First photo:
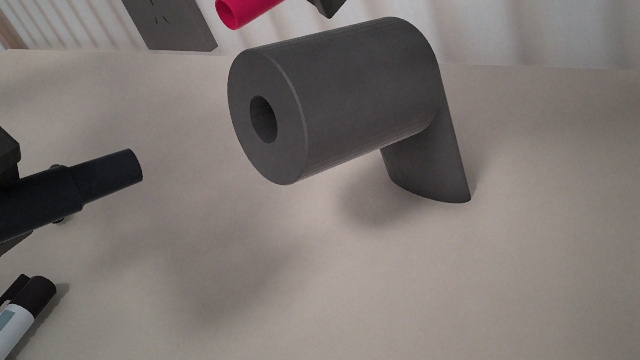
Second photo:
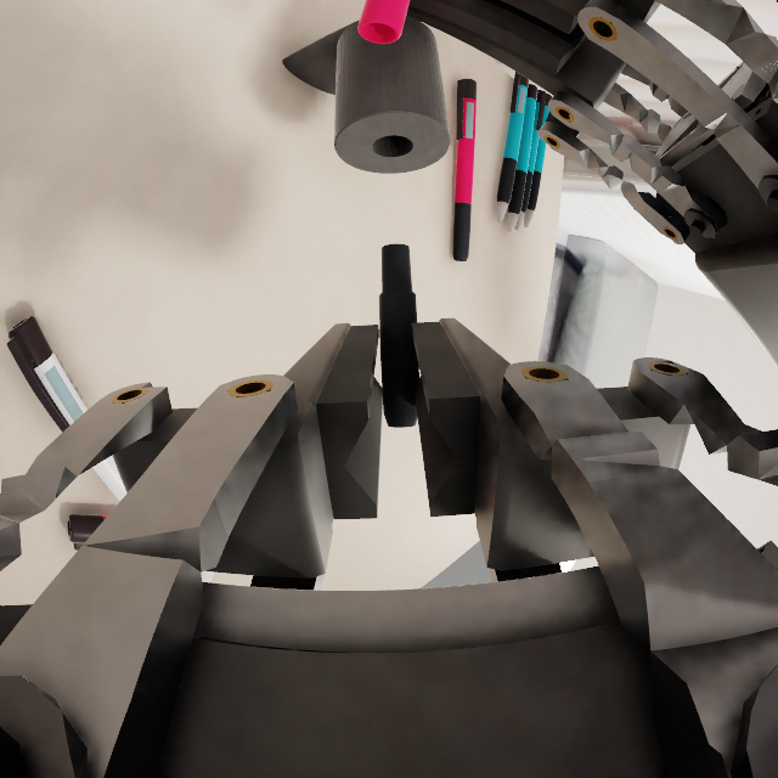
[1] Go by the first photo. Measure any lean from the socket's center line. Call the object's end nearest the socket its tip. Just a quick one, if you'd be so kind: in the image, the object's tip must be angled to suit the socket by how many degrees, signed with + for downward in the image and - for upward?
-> +2°
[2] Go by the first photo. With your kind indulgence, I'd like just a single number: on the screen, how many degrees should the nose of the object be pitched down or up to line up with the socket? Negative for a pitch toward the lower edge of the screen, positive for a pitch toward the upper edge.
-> -2°
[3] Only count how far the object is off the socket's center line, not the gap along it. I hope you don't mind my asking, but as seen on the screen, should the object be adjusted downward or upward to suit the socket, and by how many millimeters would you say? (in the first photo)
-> Upward, 0.9 mm
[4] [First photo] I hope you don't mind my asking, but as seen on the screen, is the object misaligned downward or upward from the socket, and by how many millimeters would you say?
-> Downward, 0.9 mm
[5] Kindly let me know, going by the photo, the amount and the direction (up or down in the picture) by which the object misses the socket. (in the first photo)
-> Down, 0.9 mm
